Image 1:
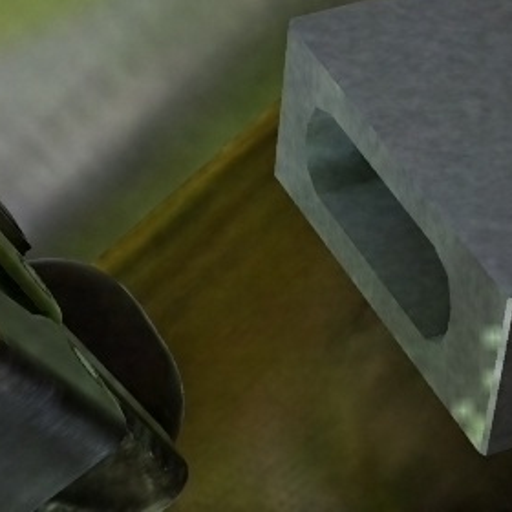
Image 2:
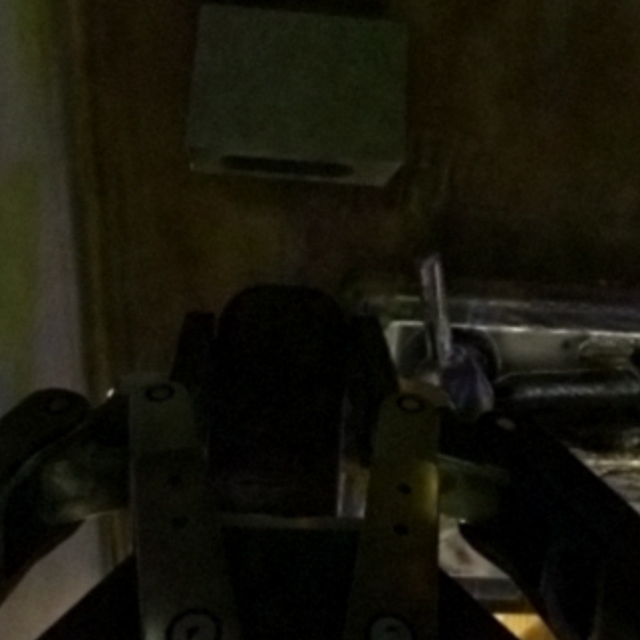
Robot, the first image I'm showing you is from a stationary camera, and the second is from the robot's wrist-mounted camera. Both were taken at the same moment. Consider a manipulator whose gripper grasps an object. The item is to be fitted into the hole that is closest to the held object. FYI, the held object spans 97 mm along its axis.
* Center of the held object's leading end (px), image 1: [157, 335]
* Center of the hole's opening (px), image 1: [375, 222]
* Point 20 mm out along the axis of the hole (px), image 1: [233, 262]
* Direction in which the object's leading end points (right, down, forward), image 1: [0.89, -0.39, 0.24]
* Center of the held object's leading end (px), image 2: [286, 283]
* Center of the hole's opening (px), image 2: [286, 167]
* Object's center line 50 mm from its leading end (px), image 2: [272, 473]
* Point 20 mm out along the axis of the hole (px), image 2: [281, 238]
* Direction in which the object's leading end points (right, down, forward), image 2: [0.07, -0.99, 0.09]
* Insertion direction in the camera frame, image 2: [0.05, -0.96, 0.29]
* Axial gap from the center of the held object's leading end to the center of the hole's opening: 3.12 cm
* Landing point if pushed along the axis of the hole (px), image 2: [293, 173]
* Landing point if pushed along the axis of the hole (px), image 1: [378, 271]
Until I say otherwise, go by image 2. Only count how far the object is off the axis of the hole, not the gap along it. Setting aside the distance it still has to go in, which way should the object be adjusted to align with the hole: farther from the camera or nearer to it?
Nearer
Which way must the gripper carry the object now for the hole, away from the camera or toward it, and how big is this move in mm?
Toward the camera, 6.6 mm.
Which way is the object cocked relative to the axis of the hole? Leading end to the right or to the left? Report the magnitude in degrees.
Right, 0.4°
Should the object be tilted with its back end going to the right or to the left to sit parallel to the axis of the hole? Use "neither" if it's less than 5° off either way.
neither
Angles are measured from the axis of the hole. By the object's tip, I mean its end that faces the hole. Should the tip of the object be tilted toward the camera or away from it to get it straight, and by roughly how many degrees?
Away from the camera, 11.7°
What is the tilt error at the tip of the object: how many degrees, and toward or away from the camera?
11.7° toward the camera
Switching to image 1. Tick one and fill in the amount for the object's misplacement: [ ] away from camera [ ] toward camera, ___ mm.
Away from camera, 3.1 mm
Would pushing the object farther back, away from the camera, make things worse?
Yes
